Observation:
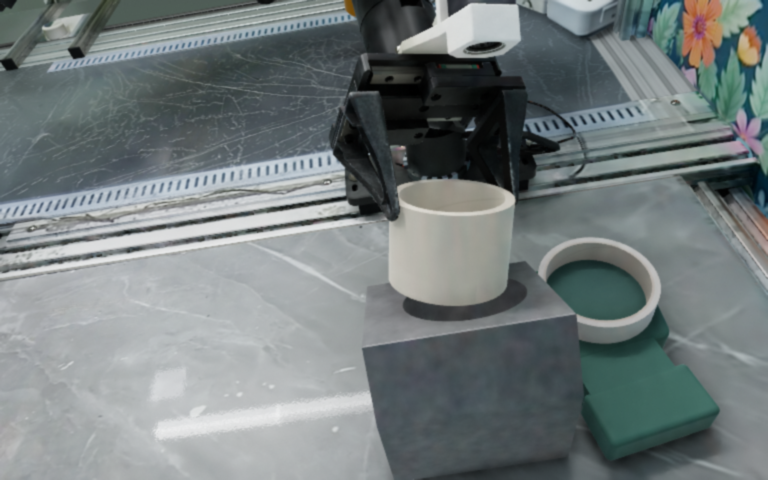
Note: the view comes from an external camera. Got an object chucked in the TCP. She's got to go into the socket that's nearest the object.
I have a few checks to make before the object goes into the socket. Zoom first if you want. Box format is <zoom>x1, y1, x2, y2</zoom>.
<zoom>300, 80, 600, 380</zoom>
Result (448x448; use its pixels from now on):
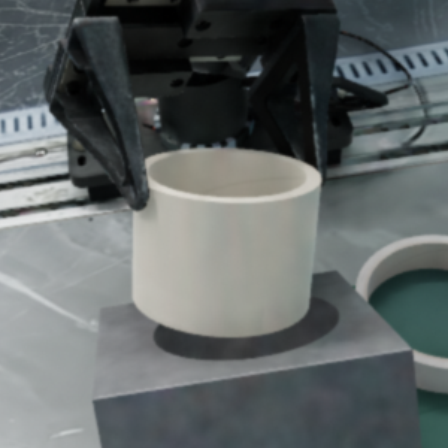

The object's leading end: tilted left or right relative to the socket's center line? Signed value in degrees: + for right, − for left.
-10

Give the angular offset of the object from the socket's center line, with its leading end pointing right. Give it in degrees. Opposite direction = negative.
-10

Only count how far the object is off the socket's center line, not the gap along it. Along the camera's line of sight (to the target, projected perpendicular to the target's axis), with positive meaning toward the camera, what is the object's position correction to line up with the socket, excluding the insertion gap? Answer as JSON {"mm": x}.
{"mm": 8}

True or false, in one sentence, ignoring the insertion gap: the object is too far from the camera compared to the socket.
True, it is too far from the camera.

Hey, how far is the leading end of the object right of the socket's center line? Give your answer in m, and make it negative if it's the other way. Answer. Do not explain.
-0.009

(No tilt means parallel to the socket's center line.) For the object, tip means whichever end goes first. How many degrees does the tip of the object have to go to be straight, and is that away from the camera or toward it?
8°, toward the camera

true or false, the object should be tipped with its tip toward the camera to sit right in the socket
true
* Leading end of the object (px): (219,295)
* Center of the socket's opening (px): (244,323)
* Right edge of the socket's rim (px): (338,311)
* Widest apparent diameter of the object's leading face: 177 px
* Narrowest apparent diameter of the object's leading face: 75 px
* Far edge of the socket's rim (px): (239,294)
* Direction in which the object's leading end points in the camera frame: [-0.01, 0.93, 0.37]
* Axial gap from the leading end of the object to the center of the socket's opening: 0.012 m
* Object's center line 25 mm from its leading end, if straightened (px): (212,242)
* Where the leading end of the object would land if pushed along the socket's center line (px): (223,320)
